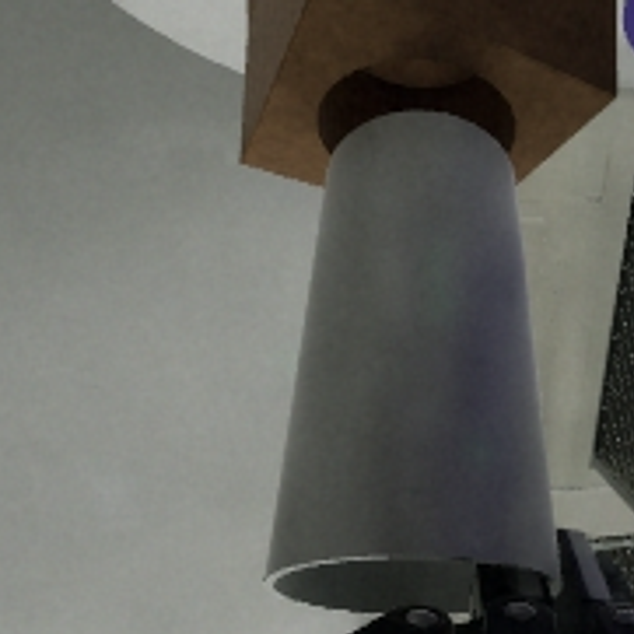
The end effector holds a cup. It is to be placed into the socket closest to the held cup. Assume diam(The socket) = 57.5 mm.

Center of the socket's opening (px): (416, 133)
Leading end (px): (421, 191)
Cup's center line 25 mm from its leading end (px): (419, 266)
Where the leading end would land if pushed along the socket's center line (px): (423, 117)
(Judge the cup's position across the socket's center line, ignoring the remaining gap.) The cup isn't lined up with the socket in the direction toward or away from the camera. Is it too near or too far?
Too near
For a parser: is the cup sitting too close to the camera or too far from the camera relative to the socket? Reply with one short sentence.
It is too close to the camera.
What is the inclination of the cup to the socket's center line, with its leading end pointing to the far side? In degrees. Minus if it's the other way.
+12
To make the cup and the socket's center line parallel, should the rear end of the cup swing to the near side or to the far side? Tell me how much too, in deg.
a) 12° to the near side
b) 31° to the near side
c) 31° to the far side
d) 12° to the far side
d
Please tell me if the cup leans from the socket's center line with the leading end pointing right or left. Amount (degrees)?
0°
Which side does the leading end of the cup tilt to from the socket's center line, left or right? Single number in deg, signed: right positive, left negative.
0
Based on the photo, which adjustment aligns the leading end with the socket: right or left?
Left
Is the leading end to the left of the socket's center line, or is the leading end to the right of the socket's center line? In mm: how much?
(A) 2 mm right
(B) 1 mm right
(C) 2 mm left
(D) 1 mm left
A
